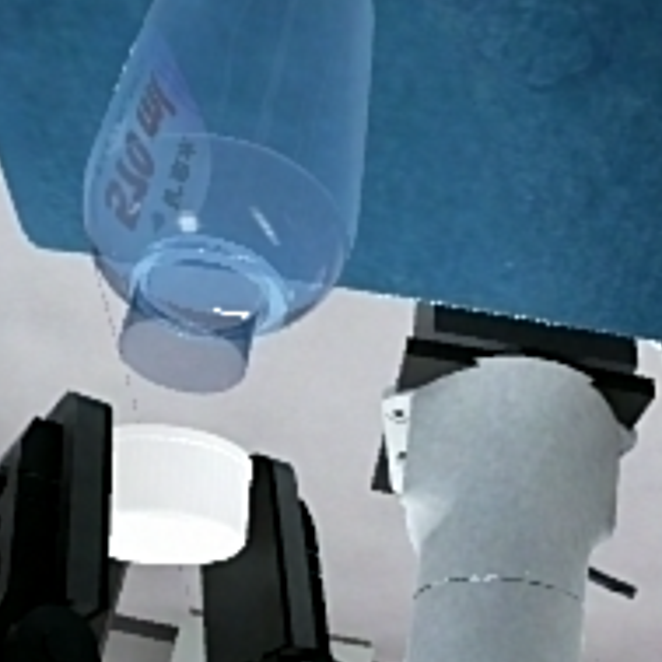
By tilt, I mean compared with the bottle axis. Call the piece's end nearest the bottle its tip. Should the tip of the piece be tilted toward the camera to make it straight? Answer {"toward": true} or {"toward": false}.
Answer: {"toward": false}

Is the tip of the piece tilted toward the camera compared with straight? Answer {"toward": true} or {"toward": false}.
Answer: {"toward": true}

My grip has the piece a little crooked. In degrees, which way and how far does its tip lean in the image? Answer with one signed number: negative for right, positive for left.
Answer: 10°
